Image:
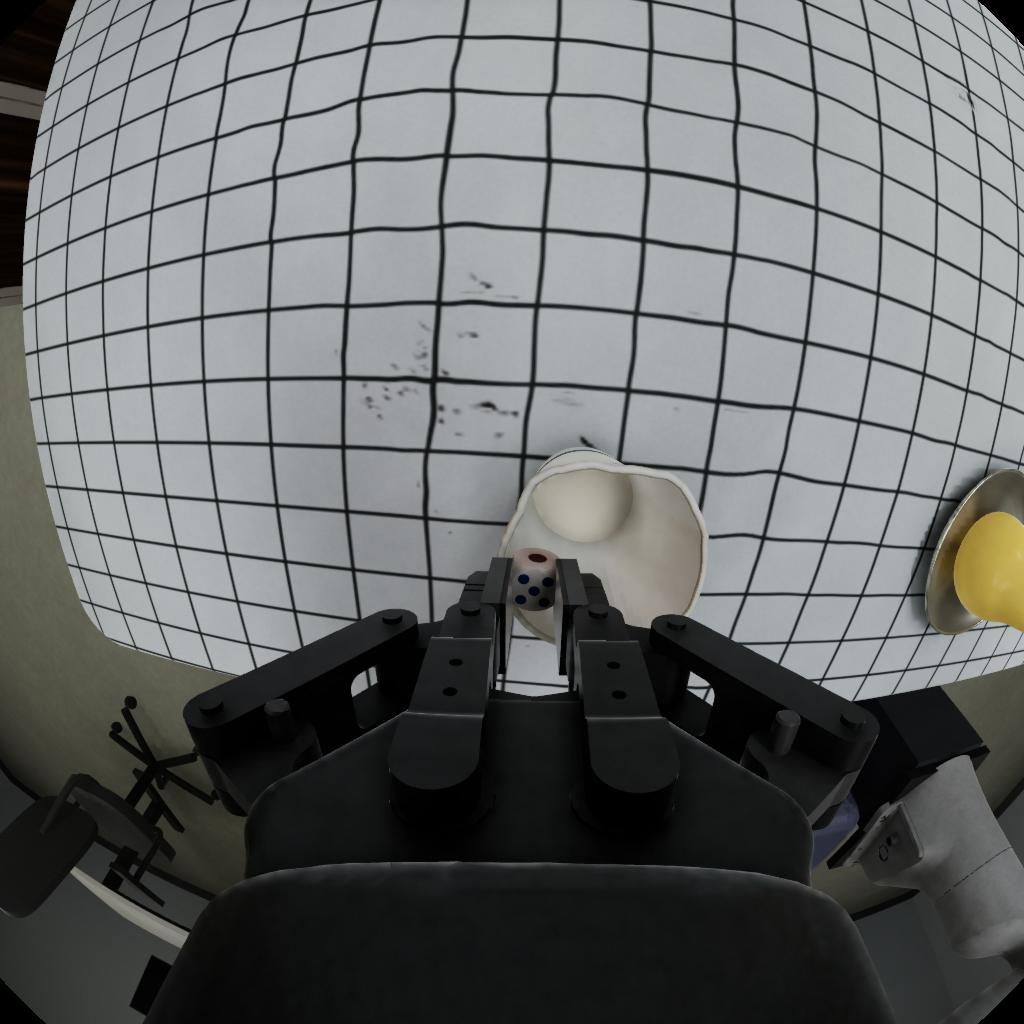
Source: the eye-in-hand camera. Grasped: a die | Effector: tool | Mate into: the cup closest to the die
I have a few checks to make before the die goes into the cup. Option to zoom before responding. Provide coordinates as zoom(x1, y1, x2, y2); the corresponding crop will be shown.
zoom(290, 220, 910, 840)
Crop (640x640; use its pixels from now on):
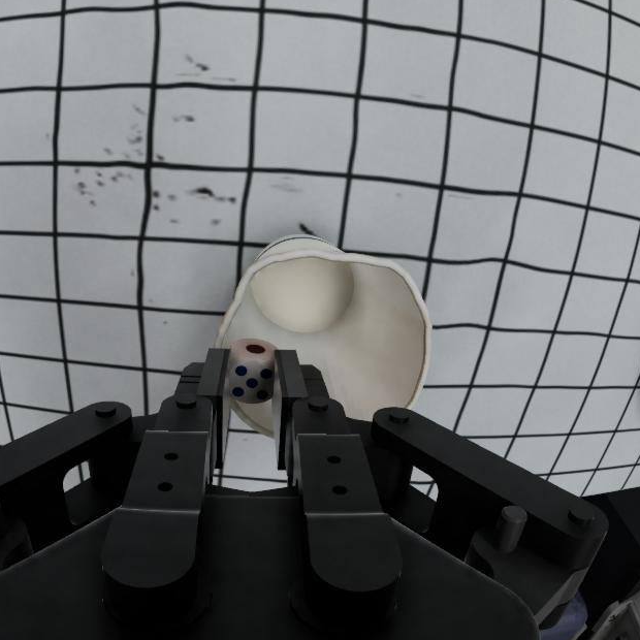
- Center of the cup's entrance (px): (329, 354)
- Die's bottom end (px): (252, 358)
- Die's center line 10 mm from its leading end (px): (252, 373)
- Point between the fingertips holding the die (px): (251, 386)
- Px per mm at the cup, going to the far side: 2.6
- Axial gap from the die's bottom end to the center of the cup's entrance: 1.0 mm
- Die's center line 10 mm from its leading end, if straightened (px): (251, 374)
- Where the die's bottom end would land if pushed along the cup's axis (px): (252, 357)
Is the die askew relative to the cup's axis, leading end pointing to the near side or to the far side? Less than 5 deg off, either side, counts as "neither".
neither
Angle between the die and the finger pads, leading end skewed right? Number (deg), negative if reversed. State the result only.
0
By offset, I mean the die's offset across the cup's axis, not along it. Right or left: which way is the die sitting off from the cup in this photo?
left
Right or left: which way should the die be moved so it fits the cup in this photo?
right
